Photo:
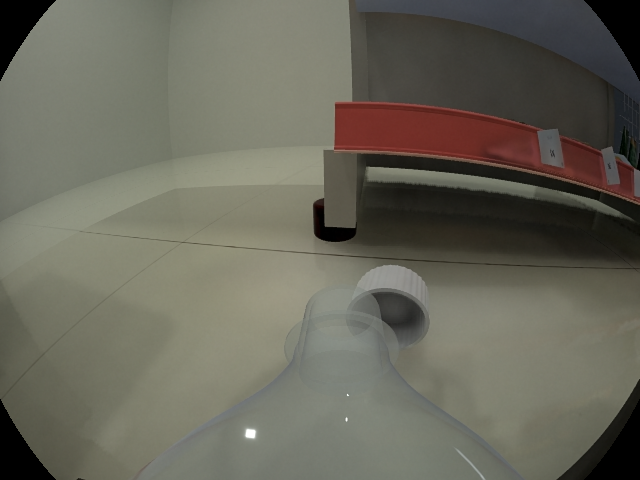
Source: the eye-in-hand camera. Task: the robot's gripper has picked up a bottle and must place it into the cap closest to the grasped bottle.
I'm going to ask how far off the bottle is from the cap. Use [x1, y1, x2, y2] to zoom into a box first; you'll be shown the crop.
[180, 170, 490, 480]
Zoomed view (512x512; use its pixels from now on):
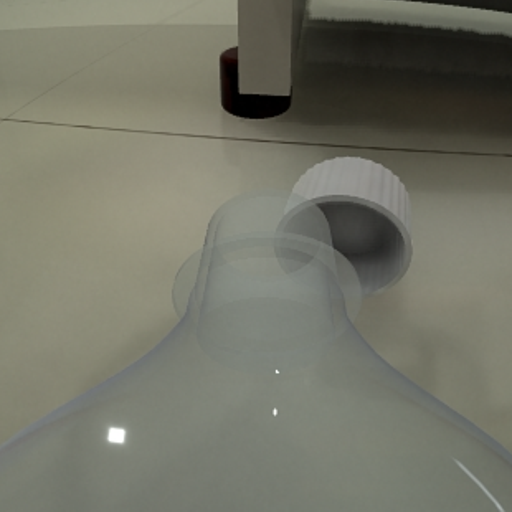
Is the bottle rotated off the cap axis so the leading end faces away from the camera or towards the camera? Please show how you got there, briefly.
If it were straight, the bottle would be seen about 44° from end-on
It's seen about 41° from end-on
Its tail end leans 44 - 41 = 3° towards the camera, so its leading end points away from the camera
=> away
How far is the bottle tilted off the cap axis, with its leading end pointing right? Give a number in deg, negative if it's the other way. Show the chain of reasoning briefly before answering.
Leading end at [268, 239]
30 mm back along its center line: [264, 367]
If it were straight, that would be at [212, 360]
The difference has a component of 51.3 px right
At about 6.68 px/mm, that's 51.3 / 6.68 = 7.7 mm
Its tail end leans asin(7.7 / 30) = 15° that way, so its leading end points left
=> -15
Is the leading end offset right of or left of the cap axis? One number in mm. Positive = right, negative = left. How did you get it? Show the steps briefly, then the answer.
Leading end at [268, 239], cap at [341, 253]
Gap along the axis ≈ 4.9 mm
Pushed straight in, it lands at [274, 225]
Its miss has a component of 72.4 px left
Scale that way ≈ 4.7 px/mm
Offset = 72.4 / 4.7 = 15.4 mm
=> -15.4
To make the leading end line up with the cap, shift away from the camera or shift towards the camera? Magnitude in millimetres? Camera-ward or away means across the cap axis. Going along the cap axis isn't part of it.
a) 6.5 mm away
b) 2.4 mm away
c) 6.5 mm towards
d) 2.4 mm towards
b
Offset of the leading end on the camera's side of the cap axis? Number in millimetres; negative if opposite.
2.4
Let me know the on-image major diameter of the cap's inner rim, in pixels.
126 px
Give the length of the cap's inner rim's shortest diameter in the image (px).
94 px
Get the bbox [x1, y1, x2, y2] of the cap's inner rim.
[279, 200, 405, 295]
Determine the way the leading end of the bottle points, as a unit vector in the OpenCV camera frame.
[0.09, -0.40, 0.91]
